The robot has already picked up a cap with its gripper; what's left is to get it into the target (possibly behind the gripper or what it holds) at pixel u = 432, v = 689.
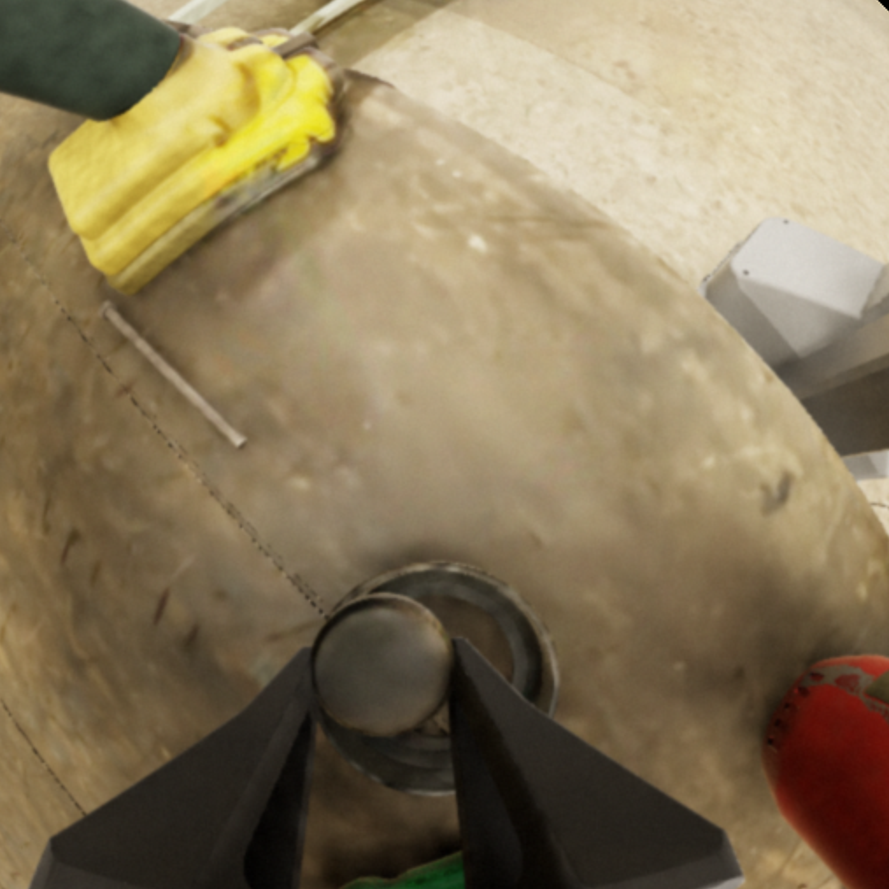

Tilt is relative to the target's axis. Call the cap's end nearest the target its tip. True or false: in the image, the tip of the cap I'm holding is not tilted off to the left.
False

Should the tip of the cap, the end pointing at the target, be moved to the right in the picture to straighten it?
Yes

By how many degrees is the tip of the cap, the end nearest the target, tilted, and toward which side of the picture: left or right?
9° to the left

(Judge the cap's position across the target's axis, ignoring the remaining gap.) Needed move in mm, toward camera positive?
-4.6 mm

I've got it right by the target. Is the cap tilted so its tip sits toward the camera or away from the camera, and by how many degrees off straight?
Tip away from the camera, 4°

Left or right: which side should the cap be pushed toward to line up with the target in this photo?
right

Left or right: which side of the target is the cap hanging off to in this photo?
left

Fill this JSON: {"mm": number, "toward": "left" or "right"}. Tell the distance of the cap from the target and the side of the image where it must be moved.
{"mm": 13.7, "toward": "right"}
